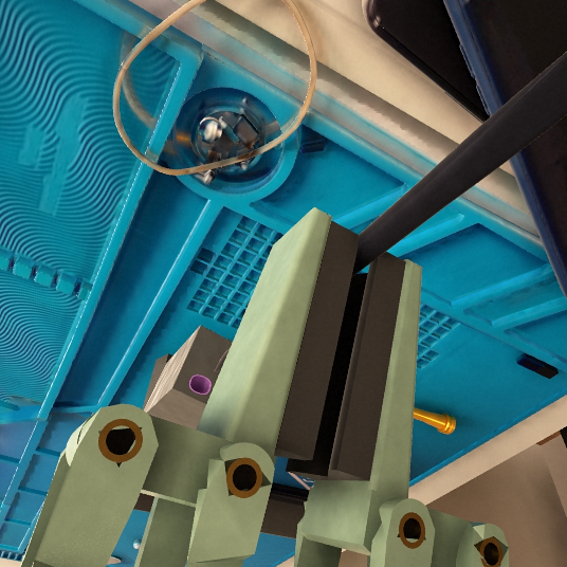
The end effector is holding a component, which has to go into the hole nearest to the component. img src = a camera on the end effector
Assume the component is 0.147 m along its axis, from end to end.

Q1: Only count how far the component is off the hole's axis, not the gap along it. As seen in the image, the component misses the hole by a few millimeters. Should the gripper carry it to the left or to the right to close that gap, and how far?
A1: To the right, 5 mm
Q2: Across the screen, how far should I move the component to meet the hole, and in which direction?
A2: 5 mm to the right
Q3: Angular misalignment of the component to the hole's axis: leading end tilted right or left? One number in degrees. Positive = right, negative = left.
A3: 0.2
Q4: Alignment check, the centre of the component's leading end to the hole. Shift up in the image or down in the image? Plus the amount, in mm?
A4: Up, 5 mm
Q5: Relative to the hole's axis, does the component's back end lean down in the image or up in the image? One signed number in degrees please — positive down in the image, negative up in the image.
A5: 1.2
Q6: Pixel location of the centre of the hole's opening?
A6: (200, 384)
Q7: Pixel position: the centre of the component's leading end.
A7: (214, 371)
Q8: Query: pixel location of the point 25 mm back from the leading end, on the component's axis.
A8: (241, 349)
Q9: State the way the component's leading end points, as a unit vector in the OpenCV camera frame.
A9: [-0.48, 0.37, 0.79]
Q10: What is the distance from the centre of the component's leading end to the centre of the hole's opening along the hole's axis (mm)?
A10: 31 mm
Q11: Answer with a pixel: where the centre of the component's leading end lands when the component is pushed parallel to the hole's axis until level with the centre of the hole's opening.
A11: (187, 394)
